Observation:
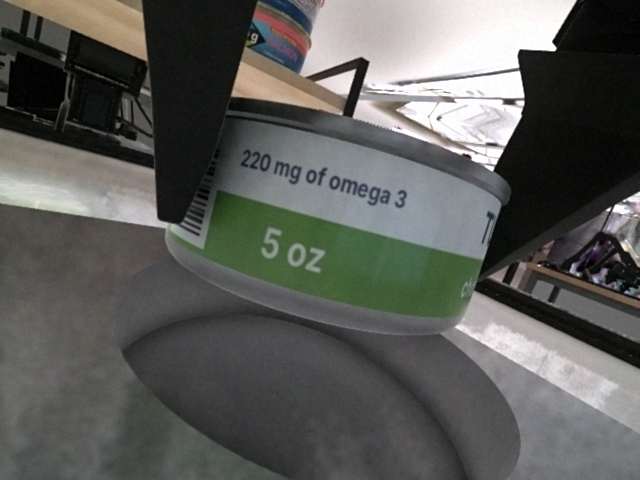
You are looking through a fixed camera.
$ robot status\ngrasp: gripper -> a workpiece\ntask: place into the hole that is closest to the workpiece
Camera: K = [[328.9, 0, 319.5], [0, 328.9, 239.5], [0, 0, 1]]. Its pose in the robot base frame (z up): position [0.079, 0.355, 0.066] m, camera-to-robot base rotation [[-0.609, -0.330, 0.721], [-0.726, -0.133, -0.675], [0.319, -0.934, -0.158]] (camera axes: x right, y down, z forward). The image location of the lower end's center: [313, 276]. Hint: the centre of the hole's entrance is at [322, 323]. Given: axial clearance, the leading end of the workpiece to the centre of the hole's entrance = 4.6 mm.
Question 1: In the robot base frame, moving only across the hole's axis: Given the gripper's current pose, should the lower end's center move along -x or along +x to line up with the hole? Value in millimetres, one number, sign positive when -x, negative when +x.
19

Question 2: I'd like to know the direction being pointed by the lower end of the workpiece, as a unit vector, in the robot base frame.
[-0.09, 0.00, -1.00]

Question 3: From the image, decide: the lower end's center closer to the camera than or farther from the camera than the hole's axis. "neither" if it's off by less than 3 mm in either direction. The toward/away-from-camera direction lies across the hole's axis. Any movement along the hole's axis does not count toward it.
farther

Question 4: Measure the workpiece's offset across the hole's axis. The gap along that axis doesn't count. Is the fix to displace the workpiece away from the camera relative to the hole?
No

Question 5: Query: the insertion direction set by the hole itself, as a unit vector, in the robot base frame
[0.00, 0.00, -1.00]

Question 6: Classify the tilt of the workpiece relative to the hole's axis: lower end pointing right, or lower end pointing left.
right

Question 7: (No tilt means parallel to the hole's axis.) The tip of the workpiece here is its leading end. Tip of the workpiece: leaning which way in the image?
Right

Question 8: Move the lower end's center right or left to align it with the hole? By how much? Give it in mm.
right, 6 mm

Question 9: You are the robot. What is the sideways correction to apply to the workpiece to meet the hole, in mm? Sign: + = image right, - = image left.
+6 mm

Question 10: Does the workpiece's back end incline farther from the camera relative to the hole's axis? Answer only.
yes
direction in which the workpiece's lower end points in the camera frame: [-0.26, 0.96, 0.10]
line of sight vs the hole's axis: 68°
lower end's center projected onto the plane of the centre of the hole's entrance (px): [308, 290]
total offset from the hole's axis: 22 mm
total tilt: 5°
